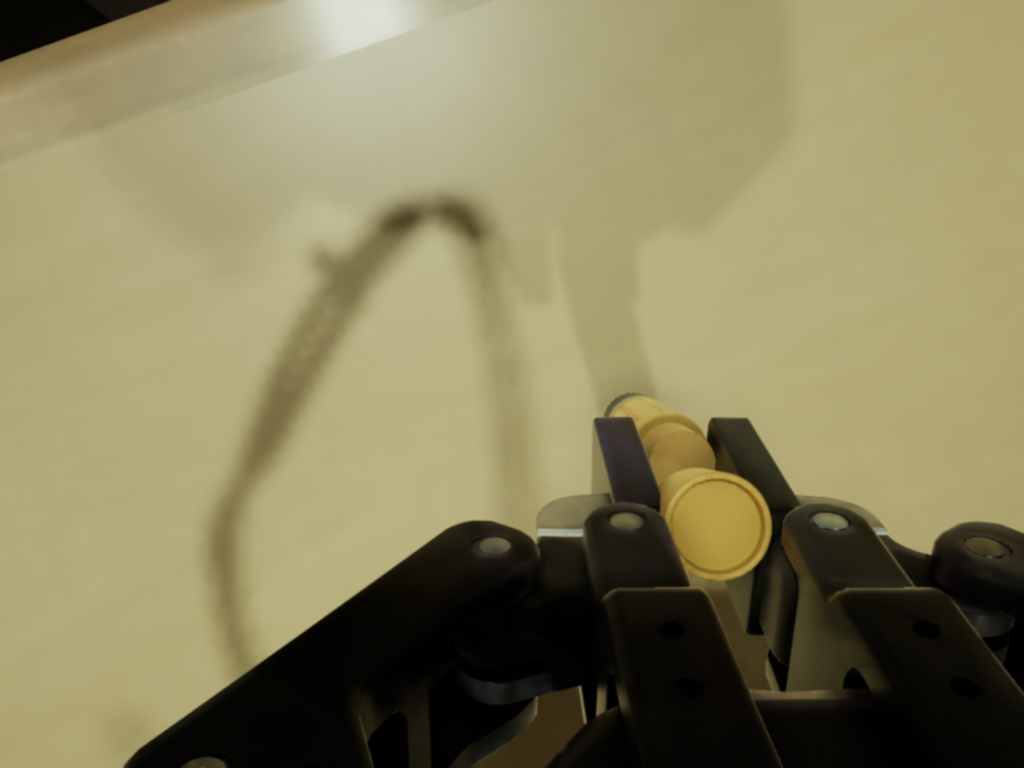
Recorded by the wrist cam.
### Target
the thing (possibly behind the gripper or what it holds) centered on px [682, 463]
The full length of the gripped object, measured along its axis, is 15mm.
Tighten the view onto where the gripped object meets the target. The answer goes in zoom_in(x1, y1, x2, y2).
zoom_in(590, 370, 810, 590)
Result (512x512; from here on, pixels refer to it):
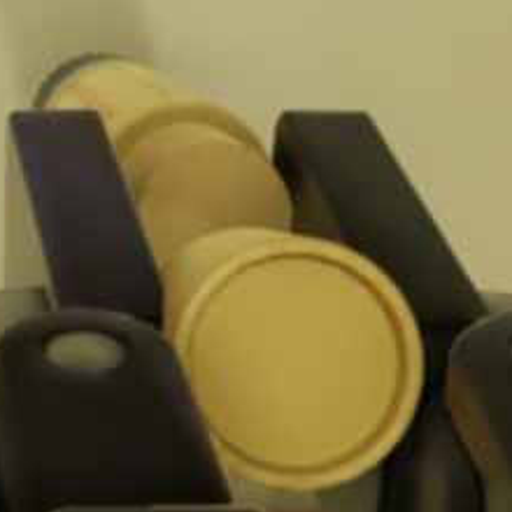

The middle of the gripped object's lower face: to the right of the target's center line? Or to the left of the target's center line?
Left

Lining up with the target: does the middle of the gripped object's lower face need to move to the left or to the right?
Right

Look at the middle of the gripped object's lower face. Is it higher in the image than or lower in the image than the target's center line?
Lower

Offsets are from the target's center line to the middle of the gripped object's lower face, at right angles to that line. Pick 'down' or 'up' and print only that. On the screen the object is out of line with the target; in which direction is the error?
down

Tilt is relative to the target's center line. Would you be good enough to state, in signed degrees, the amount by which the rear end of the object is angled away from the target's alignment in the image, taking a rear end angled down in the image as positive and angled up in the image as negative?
-7°

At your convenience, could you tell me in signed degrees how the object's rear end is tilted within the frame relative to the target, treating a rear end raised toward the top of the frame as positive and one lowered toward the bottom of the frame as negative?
+7°

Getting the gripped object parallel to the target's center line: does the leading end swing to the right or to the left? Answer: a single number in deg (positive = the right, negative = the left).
0

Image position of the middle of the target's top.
(215, 217)

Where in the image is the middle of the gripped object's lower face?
(246, 341)

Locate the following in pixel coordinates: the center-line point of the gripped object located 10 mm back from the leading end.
(279, 355)

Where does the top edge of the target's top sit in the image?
(216, 141)

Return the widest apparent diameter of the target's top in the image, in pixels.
155

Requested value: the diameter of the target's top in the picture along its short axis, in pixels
149

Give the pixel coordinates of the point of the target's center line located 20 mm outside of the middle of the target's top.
(271, 265)

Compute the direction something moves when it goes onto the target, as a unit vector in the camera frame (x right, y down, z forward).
[0.00, -0.07, 1.00]

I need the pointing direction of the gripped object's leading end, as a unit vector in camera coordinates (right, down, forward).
[-0.01, 0.05, 1.00]

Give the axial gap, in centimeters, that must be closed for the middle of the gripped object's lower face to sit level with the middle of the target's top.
Hard to tell when looking along the axis: probably 1.20 to 3.00 cm. A side view would settle it.

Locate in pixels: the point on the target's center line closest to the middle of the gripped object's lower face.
(262, 256)

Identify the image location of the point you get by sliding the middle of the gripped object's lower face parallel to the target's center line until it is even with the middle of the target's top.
(201, 293)
